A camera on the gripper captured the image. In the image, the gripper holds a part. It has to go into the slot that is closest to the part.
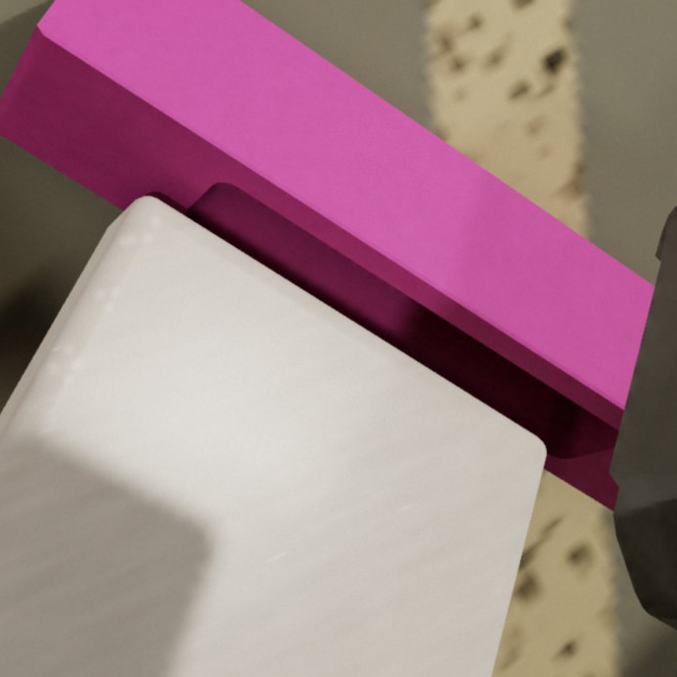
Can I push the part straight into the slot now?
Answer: No. Swing the part's tail end 4° towards the camera, pivoting on its leading end. Shift the part 11 mm right and 2 mm towards the camera. Then guide it straight in.

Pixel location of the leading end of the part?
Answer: (336, 331)

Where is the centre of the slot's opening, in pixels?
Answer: (407, 333)

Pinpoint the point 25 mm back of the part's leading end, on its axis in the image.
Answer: (282, 467)

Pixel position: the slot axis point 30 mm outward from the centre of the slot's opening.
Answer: (355, 500)

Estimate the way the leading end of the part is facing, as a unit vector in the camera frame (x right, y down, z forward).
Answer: [0.37, -0.78, 0.51]

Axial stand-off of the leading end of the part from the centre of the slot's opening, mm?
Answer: 3 mm

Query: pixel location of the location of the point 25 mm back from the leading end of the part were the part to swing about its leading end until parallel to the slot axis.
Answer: (288, 466)

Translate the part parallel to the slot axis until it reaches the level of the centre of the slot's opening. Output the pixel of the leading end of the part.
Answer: (342, 317)

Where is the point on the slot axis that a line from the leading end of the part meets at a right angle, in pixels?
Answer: (403, 348)
